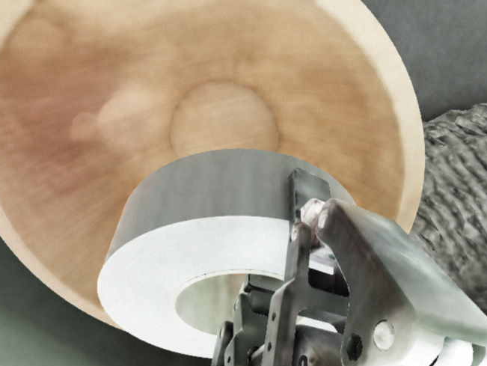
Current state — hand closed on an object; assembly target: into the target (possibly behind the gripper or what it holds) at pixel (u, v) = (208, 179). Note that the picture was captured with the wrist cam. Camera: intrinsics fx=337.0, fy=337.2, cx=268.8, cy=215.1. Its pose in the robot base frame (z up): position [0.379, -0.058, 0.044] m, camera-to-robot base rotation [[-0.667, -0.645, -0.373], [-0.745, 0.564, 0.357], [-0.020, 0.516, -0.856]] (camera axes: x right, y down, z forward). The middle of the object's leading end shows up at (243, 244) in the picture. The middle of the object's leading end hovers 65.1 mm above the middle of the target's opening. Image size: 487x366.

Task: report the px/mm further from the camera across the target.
1.1

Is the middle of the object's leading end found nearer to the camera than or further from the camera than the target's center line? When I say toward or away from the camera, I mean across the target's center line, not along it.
Further

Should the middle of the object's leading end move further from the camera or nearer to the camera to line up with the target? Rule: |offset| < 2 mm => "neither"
Nearer

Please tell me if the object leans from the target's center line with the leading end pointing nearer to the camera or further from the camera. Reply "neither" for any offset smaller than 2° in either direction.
Nearer

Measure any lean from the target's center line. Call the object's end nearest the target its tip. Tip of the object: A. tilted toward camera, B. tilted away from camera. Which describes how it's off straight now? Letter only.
A

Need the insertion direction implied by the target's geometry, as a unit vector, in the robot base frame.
[0.00, 0.00, -1.00]

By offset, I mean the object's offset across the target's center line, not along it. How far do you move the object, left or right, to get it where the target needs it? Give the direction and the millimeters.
37.7 mm left

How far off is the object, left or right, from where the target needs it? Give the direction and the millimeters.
37.7 mm right

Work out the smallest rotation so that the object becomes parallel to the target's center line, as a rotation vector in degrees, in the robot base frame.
[8, 14, 0]

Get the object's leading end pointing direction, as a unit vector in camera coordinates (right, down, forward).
[-0.03, -0.73, 0.68]

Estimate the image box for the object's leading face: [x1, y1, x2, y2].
[121, 147, 360, 301]

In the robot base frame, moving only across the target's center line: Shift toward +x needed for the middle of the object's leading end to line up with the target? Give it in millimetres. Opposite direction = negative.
35.8

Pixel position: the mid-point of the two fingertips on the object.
(284, 208)

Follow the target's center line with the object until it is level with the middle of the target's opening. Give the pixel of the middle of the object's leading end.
(250, 198)

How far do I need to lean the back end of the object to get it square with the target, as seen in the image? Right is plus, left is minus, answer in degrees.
-7°
